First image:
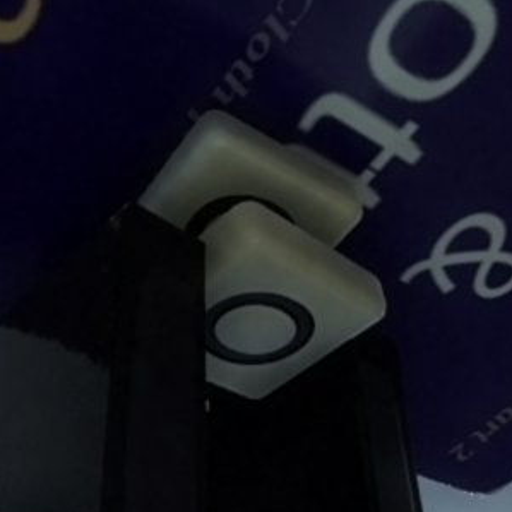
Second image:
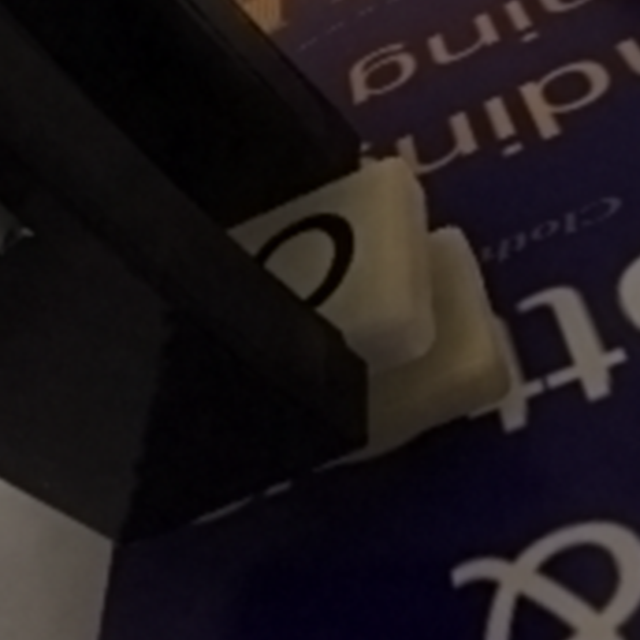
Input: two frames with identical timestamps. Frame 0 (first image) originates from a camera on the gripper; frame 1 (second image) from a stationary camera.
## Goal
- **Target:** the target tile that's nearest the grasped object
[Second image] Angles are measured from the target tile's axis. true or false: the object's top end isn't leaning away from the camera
true
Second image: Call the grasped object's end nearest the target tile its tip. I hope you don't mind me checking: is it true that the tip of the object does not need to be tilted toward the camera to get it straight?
No
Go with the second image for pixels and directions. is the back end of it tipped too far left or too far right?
left
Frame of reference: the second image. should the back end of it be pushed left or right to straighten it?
right
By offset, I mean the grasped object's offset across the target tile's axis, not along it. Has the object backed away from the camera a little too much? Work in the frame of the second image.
No
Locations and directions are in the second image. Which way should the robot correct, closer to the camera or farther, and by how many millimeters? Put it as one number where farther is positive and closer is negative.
+1.3 mm
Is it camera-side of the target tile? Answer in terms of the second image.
Yes.
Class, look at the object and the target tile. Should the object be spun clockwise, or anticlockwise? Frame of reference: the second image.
anticlockwise
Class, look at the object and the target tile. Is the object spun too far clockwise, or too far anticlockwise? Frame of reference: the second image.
clockwise
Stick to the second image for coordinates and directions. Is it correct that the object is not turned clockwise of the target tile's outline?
No
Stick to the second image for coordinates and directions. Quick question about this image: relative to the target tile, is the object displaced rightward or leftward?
It's displaced leftward.
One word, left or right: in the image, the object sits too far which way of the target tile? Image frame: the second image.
left
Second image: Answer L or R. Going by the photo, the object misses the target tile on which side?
L
